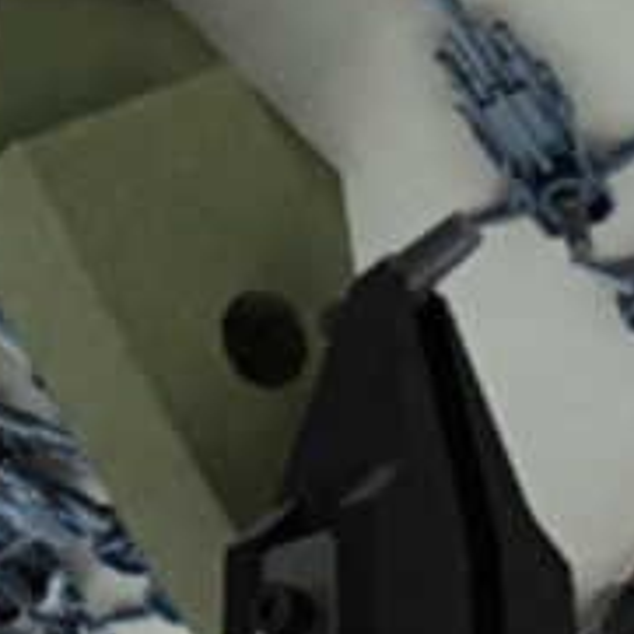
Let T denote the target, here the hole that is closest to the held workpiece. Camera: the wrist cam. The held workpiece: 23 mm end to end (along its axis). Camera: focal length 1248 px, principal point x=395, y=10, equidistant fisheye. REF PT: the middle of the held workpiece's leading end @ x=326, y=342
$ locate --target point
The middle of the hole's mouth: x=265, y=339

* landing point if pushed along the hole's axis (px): x=263, y=369
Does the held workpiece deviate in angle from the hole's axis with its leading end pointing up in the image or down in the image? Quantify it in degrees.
down, 13°
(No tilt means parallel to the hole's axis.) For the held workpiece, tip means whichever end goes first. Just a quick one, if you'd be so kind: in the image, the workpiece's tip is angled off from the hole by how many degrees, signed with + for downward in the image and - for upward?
+13°
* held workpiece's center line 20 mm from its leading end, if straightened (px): x=436, y=294
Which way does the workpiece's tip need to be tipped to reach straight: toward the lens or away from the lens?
Away from the lens, by 22°.
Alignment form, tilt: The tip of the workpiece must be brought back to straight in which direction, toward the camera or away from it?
The tip must be brought back 22° away from the camera.
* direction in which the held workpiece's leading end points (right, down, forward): [-0.71, 0.65, 0.27]
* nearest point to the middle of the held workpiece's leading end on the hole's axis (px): x=327, y=310
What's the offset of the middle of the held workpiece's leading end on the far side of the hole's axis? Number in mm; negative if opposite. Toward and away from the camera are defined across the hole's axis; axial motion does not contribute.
-2.3
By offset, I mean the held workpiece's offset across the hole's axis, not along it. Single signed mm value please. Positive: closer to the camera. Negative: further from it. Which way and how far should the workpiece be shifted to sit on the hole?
-2.3
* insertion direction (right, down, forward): [-0.62, 0.44, 0.65]
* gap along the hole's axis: 13.6 mm
